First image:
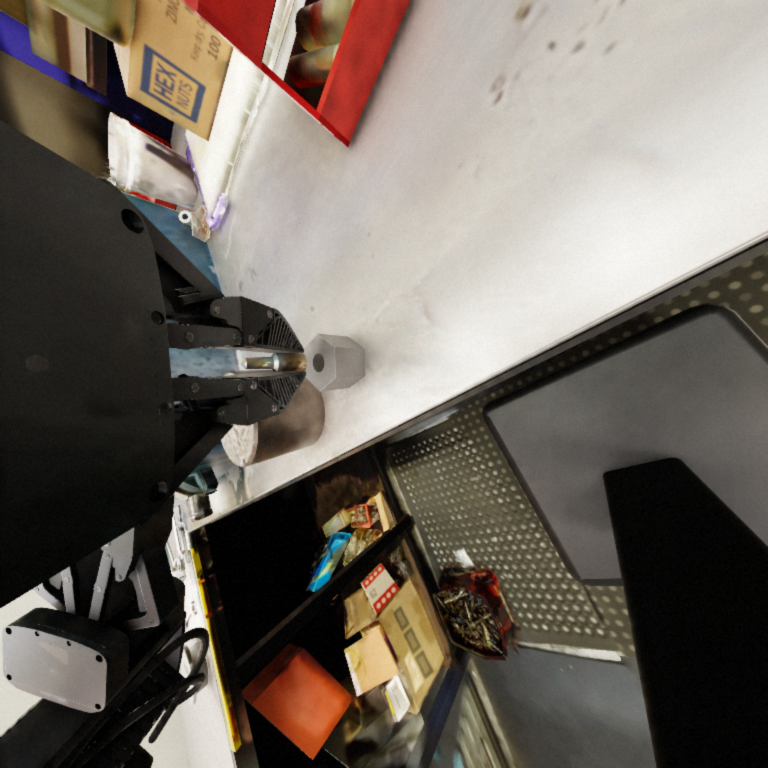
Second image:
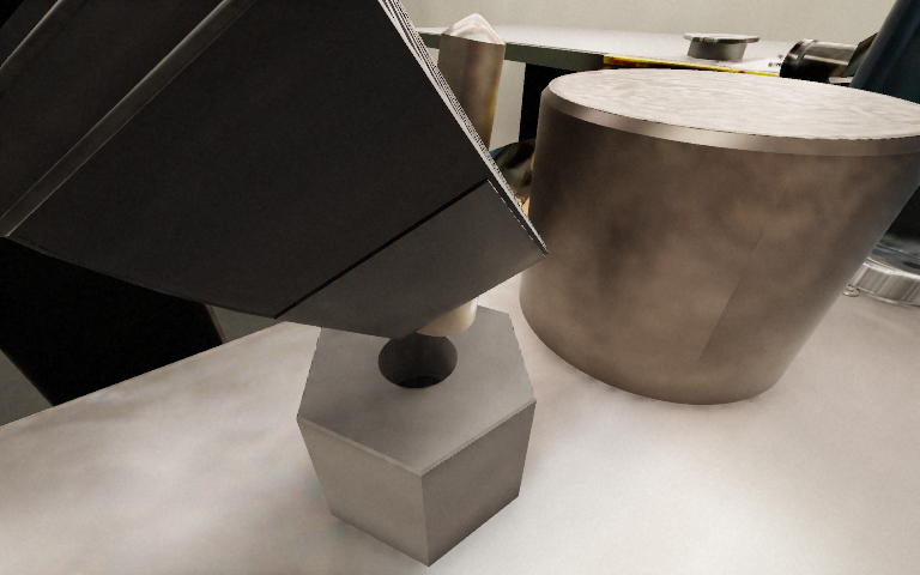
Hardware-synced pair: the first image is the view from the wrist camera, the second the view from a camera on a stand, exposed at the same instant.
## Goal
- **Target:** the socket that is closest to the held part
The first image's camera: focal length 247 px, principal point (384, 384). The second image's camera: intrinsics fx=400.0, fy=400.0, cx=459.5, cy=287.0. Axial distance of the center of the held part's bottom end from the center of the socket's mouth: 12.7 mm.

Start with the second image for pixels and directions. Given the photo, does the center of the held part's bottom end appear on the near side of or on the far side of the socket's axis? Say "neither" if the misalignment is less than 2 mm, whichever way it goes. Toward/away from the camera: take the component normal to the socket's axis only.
neither
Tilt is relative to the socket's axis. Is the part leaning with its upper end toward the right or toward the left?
Its upper end is leaning toward the right.
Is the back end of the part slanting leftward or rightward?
It slants rightward.
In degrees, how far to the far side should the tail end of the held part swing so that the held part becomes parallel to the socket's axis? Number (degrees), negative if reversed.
-1
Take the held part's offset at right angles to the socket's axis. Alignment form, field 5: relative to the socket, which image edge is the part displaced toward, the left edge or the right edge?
Right edge
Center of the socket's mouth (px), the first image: (318, 362)
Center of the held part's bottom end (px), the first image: (302, 362)
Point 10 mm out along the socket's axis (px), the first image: (308, 362)
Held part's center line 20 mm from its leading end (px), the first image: (277, 362)
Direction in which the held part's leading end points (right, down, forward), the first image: [0.73, -0.08, 0.68]
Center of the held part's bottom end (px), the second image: (433, 308)
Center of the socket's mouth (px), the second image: (418, 357)
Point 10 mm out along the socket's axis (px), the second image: (415, 318)
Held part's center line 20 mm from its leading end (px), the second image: (449, 204)
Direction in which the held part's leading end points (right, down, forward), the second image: [-0.15, 0.82, 0.56]
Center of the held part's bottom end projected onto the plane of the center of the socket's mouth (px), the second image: (435, 358)
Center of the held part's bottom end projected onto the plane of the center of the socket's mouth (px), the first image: (315, 362)
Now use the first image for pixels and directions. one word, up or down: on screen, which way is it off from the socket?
up
